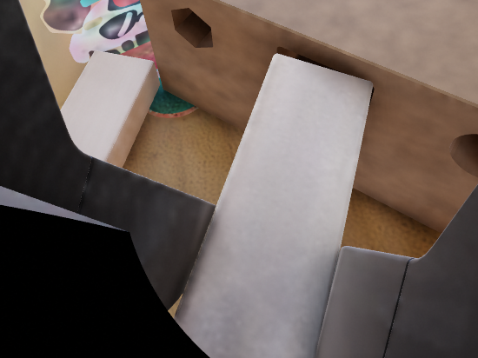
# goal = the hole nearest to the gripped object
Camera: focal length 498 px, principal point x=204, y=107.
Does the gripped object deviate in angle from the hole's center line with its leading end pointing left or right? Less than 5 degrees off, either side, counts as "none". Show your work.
Leading end at x=316, y=85
50 mm back along its center line: x=262, y=270
If it were straight, that would be at x=202, y=248
The difference has a component of 60.8 px right
At about 5.11 px/mm, that's 60.8 / 5.11 = 11.9 mm
Its rear end leans asin(11.9 / 50) = 14° that way, so its leading end points left
So: Left
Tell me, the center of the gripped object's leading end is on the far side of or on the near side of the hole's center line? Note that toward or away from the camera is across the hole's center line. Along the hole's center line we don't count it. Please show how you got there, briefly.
Leading end at x=316, y=85, hole at x=320, y=85
Gap along the axis ≈ 4.4 mm
Pushed straight in, it lands at x=324, y=73
Its miss has a component of 11.9 px to the near side
Scale that way ≈ 2.32 px/mm
Offset = 11.9 / 2.32 = 5.1 mm
So: Near side
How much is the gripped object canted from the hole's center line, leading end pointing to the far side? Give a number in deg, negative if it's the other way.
+8
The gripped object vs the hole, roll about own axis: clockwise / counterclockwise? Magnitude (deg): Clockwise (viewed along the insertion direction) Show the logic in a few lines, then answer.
Across its leading end, its midline runs from x=269, y=71 to x=365, y=100
Matched to the hole, that would run from x=268, y=75 to x=366, y=96
So it's rolled about 8° clockwise
So: Clockwise, 8 degrees
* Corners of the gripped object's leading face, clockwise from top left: x=274, y=51, x=374, y=81, x=356, y=117, x=265, y=88
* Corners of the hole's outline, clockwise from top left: x=277, y=45, x=375, y=86, x=363, y=125, x=275, y=84
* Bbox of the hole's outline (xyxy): [275, 45, 375, 125]
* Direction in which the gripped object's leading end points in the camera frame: [0.34, -0.74, 0.58]
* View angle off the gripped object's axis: 48 degrees
